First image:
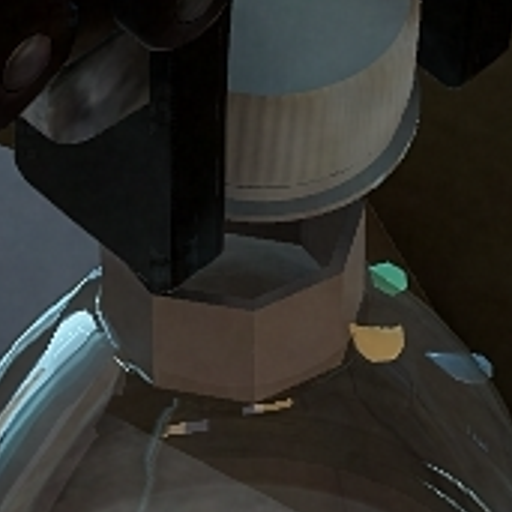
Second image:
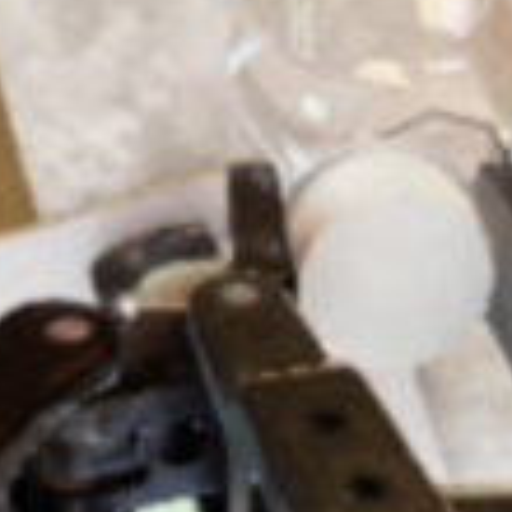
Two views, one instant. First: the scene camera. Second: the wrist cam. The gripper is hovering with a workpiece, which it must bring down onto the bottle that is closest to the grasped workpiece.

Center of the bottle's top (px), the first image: (233, 218)
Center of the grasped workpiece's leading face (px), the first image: (255, 96)
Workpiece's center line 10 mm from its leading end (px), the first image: (261, 25)
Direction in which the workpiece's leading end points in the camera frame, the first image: [-0.09, 0.66, 0.74]
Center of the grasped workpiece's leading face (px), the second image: (376, 234)
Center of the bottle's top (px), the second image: (437, 180)
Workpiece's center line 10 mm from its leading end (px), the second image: (388, 265)
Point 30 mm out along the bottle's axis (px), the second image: (471, 300)
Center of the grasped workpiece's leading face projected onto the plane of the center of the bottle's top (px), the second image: (373, 215)
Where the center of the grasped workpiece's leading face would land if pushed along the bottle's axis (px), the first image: (256, 137)
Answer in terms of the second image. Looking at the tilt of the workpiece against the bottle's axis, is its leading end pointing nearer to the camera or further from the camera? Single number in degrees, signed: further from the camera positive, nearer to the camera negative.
6.3
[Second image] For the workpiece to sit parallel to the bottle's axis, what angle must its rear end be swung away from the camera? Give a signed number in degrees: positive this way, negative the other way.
6.3
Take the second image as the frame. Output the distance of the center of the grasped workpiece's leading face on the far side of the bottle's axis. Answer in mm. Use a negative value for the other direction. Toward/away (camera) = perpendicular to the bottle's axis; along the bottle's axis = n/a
4
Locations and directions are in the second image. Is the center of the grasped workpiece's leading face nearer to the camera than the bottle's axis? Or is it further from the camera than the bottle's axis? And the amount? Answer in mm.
4 mm further
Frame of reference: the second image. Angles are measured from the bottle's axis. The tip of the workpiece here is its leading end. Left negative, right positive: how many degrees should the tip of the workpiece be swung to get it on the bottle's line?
5.3°
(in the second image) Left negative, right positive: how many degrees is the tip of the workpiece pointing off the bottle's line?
-5.3°
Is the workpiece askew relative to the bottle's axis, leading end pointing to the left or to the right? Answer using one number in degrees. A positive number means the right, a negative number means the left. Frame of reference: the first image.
-2.8
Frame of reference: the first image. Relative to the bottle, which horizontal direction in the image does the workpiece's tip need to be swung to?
Right
